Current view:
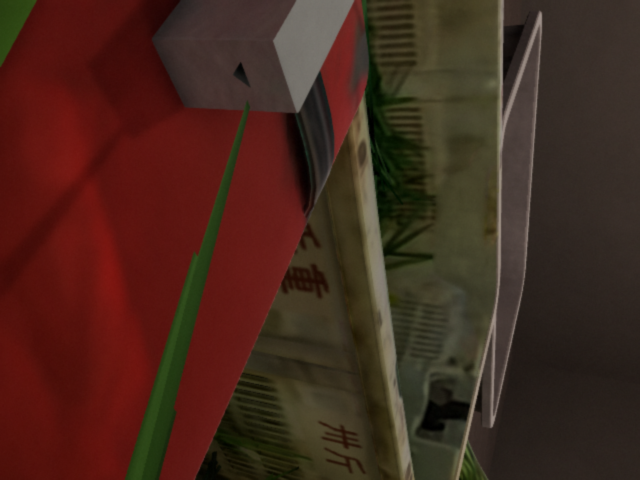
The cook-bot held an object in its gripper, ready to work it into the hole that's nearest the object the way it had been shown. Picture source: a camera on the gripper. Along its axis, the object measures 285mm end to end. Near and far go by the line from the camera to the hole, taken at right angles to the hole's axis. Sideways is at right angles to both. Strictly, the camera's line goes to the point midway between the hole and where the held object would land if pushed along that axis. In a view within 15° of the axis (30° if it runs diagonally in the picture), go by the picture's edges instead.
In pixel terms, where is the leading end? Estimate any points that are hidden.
[247, 103]
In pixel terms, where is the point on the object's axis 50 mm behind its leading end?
[186, 313]
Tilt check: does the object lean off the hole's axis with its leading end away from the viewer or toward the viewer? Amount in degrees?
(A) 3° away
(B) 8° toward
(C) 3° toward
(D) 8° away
D
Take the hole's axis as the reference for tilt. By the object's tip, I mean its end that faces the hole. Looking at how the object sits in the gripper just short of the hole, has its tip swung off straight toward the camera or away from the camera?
Its tip has swung 8° away from the camera.
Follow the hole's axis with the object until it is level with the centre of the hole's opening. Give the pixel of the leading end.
[254, 91]
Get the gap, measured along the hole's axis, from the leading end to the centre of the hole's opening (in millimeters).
3.5 mm
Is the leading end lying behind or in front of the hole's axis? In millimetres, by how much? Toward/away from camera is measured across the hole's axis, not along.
Behind, 1.9 mm
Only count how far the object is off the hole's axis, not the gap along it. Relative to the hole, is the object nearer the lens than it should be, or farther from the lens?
Farther
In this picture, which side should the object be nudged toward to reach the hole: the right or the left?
It should be nudged toward the left.
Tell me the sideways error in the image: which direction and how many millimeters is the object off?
Right, 4.2 mm
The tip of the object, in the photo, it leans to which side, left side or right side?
left
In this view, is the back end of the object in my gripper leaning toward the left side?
No
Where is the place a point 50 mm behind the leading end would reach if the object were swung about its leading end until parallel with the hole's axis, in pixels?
[130, 310]
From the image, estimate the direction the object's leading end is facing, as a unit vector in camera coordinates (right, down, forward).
[0.12, -0.78, 0.61]
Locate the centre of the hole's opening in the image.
[239, 75]
